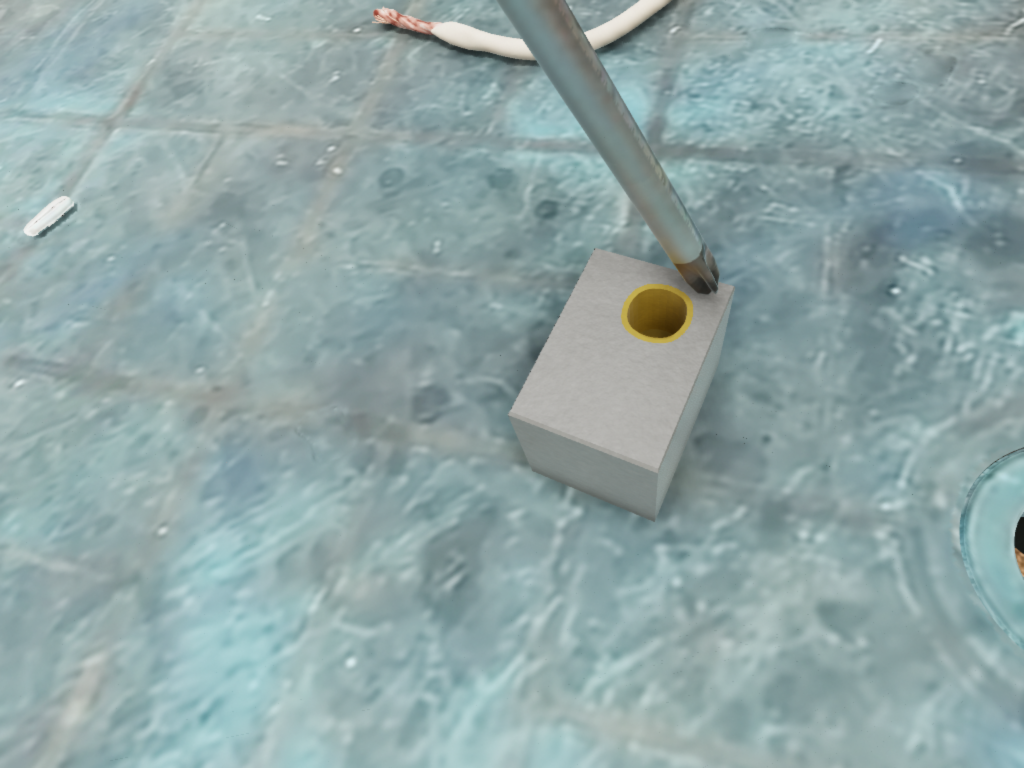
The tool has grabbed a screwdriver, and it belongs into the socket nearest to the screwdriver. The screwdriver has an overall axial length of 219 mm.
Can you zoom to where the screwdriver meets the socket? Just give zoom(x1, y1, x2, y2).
zoom(520, 100, 810, 390)
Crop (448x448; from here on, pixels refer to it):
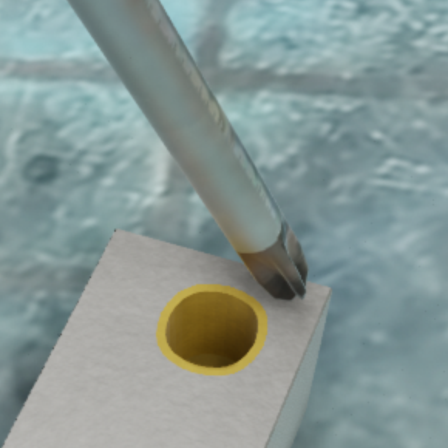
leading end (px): (297, 294)
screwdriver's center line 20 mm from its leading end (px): (233, 190)
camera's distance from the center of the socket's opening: 11.9 cm
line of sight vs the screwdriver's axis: 37 degrees
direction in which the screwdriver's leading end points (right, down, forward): [0.54, 0.40, 0.74]
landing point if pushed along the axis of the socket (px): (296, 303)
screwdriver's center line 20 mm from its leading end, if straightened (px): (317, 173)

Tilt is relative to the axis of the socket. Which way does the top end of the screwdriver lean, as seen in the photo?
Left

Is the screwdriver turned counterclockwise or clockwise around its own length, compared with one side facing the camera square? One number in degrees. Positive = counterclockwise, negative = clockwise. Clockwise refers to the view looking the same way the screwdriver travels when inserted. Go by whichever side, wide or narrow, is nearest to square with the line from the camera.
-31

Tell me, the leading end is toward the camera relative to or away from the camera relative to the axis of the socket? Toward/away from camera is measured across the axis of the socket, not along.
away

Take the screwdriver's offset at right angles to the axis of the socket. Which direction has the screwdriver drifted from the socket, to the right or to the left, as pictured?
It has drifted to the right.
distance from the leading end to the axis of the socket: 10 mm
